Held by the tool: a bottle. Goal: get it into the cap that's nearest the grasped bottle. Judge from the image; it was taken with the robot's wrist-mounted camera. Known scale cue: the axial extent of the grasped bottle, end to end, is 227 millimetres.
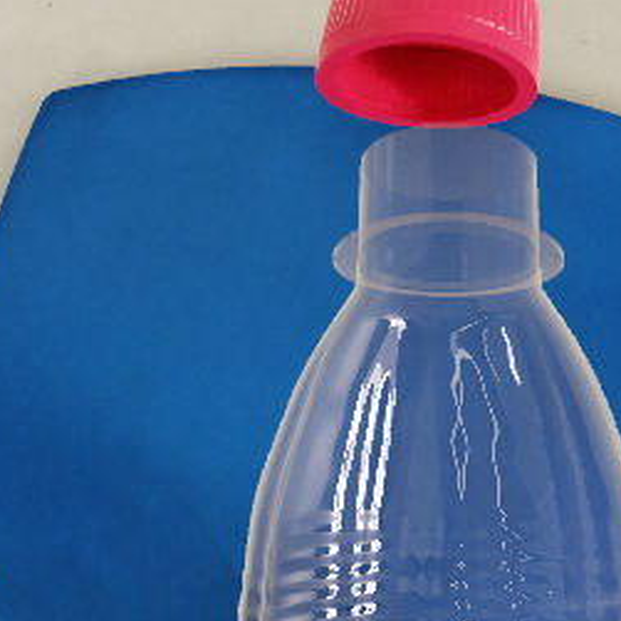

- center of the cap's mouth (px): (425, 85)
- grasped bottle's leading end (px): (448, 165)
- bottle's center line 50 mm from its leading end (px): (447, 479)
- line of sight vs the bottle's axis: 60.1°
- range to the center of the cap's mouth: 10.8 cm
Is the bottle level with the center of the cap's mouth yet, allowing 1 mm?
no
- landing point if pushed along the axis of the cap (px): (455, 97)
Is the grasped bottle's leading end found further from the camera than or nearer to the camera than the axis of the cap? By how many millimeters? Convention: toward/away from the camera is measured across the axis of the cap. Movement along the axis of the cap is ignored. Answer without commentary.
further, 3.2 mm
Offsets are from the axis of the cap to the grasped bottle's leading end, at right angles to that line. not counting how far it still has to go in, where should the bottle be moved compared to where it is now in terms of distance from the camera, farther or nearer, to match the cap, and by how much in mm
nearer, 3.2 mm
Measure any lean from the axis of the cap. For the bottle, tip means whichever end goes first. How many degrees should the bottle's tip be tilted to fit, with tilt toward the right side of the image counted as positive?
3.9°
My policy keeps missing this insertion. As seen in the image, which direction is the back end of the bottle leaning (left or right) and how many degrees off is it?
Right, 3.9 degrees
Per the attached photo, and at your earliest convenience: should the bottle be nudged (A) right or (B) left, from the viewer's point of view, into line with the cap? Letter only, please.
B
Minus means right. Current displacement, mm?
-4.5 mm
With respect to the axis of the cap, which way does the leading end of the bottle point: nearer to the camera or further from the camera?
further
